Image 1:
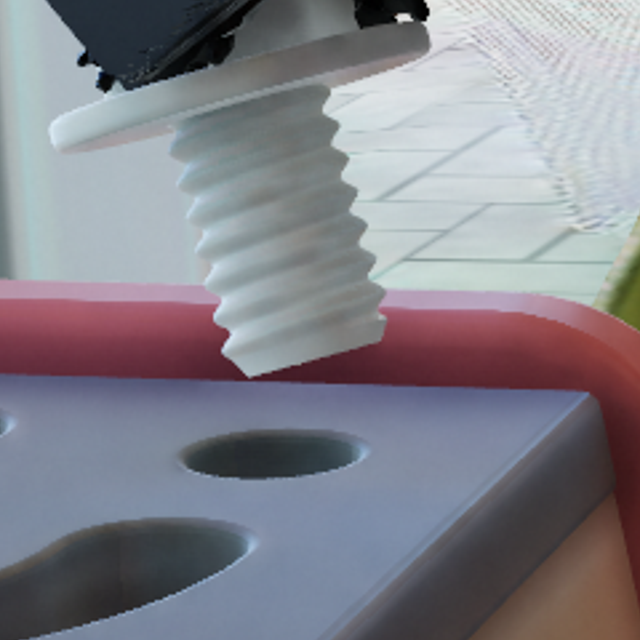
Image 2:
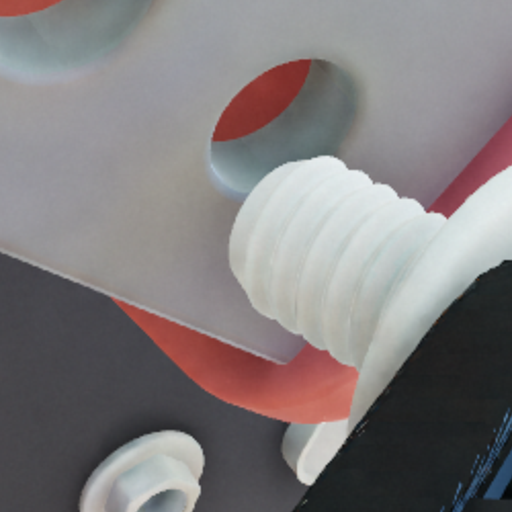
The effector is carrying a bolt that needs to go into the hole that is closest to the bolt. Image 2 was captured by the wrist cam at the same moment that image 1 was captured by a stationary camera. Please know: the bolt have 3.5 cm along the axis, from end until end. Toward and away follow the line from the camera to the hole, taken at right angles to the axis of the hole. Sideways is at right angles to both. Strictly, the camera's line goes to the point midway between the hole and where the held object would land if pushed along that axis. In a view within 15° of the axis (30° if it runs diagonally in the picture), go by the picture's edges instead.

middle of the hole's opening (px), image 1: (273, 455)
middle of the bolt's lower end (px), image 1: (315, 359)
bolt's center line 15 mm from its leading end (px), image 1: (269, 192)
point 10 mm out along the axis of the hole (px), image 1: (266, 344)
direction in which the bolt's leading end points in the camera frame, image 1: [0.26, 0.96, -0.03]
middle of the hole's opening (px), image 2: (286, 129)
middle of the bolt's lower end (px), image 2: (279, 222)
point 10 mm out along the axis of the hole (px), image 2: (340, 191)
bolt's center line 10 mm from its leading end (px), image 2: (363, 270)
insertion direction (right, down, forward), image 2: [-0.57, -0.54, 0.62]
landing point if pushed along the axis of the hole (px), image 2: (230, 162)
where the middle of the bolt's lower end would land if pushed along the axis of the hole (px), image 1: (322, 464)

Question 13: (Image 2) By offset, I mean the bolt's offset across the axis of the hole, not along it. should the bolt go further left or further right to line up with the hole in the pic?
further right

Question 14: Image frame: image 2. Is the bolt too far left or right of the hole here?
left

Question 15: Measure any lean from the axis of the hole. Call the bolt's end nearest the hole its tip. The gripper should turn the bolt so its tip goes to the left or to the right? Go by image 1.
So the tip goes to the left.

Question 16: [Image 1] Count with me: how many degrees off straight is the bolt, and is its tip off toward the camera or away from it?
14 degrees, toward the camera.

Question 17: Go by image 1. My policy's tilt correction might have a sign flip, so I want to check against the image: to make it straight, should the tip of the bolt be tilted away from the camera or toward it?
The tip should be tilted away from the camera.
